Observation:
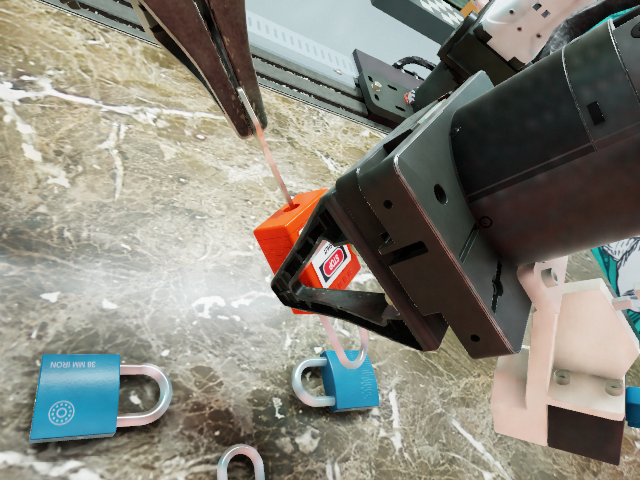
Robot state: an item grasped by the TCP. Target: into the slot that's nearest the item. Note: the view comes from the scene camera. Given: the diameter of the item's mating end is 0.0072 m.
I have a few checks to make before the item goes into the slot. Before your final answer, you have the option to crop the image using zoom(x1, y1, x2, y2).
zoom(230, 150, 330, 250)
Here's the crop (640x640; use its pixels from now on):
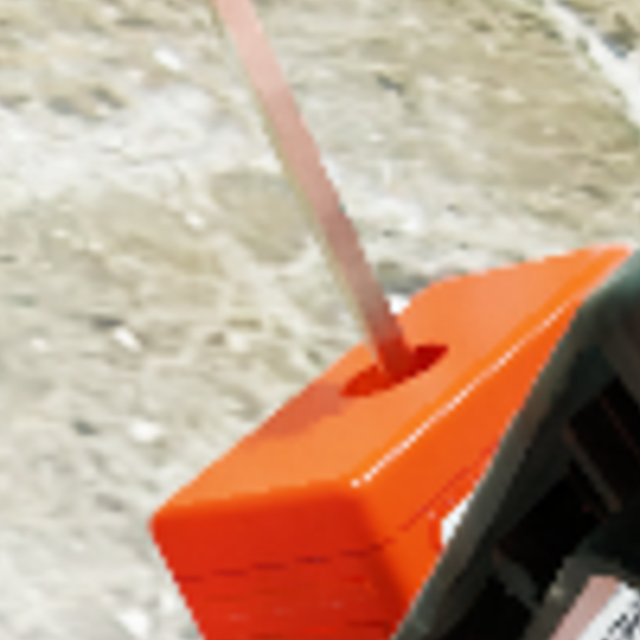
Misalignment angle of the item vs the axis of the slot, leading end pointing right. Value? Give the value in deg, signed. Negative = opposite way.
0
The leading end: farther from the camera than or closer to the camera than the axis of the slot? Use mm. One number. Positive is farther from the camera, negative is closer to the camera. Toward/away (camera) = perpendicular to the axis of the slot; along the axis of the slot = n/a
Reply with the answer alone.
-0.3
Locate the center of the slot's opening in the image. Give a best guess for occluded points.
[394, 370]
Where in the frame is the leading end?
[397, 369]
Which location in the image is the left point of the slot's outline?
[339, 395]
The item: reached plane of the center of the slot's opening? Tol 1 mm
yes
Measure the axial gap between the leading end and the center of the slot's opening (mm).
0.1 mm
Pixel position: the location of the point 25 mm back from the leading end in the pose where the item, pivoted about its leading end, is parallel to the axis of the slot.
[249, 43]
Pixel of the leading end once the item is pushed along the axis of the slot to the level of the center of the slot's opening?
[397, 370]
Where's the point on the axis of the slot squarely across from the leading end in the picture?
[393, 369]
